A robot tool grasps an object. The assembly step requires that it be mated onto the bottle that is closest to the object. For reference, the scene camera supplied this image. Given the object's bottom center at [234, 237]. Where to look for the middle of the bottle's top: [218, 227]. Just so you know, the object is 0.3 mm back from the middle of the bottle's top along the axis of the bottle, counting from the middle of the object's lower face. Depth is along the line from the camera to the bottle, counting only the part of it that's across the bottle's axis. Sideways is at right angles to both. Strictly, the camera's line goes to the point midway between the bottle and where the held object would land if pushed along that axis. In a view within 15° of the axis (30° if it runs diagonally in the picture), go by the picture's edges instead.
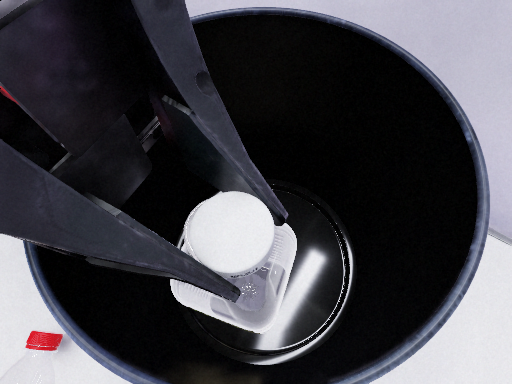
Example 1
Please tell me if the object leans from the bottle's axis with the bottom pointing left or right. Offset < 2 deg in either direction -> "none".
none

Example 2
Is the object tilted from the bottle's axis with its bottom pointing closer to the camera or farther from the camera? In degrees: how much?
0 deg

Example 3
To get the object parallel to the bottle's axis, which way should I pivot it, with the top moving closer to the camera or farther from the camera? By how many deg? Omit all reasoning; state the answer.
0 deg

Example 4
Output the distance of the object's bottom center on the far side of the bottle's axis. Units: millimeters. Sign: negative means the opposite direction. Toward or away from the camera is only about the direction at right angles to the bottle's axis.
-8.6

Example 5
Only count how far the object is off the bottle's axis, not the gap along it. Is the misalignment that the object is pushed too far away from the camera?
No

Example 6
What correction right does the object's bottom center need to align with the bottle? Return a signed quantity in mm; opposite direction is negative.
-5.3

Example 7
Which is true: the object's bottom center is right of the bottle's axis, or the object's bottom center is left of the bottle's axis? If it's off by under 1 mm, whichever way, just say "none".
right
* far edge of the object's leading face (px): [220, 204]
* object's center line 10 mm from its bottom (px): [232, 230]
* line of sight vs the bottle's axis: 22 deg
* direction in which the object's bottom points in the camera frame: [0.06, 0.44, 0.89]
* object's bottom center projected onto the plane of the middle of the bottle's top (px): [234, 237]
